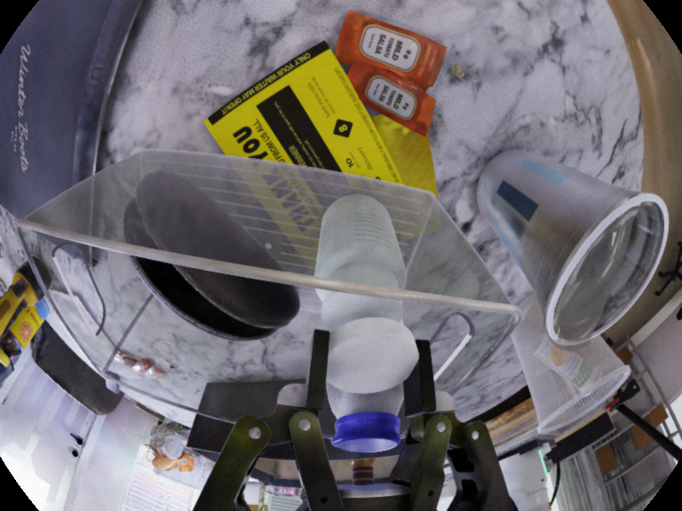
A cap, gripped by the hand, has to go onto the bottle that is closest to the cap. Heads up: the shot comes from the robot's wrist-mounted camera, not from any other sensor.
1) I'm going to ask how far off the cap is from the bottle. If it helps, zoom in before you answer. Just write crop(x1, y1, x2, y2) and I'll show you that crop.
crop(260, 240, 420, 400)
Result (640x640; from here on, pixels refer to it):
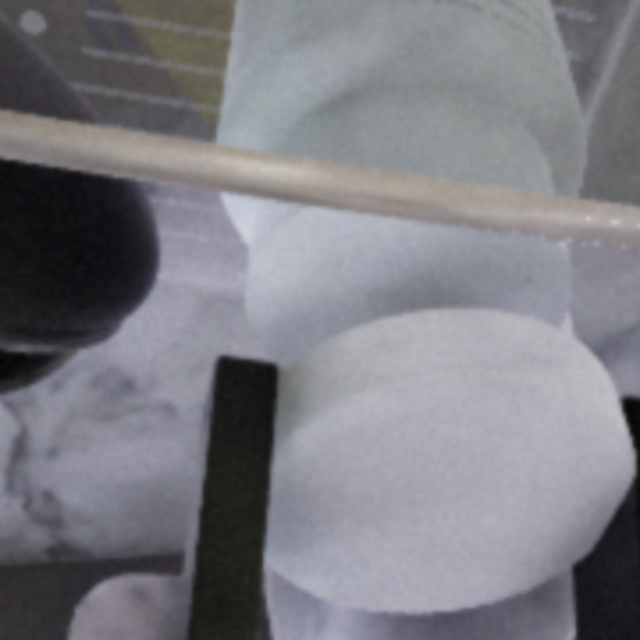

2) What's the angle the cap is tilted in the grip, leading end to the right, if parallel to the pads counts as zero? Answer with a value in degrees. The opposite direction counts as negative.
-1

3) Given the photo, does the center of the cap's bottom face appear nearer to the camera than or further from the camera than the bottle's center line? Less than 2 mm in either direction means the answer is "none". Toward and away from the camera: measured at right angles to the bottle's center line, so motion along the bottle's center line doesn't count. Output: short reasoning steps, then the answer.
Leading end at (434, 444), bottle at (409, 305)
Gap along the axis ≈ 11.7 mm
Pushed straight on, it lands at (428, 373)
Its miss has a component of 69.4 px further from the camera
Scale that way ≈ 5.13 px/mm
Offset = 69.4 / 5.13 = 13.5 mm
Answer: further

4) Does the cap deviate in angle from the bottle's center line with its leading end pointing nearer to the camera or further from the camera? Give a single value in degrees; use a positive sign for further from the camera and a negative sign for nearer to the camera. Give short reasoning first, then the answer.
Leading end at (434, 444)
10 mm back along its center line: (444, 506)
If it were straight, that would be at (439, 510)
The difference has a component of 3.6 px nearer to the camera
At about 4.42 px/mm, that's 3.6 / 4.42 = 0.8 mm
Its back end leans asin(0.8 / 10) = 5° that way, so its leading end points further from the camera
Answer: 5

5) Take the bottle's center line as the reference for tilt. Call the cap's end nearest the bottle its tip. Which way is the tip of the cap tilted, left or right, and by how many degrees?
Left, 3 degrees

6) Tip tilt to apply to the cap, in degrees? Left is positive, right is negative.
-3°

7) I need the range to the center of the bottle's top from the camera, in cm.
13.6 cm

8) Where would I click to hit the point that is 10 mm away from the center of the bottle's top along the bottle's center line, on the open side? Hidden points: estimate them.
(413, 366)
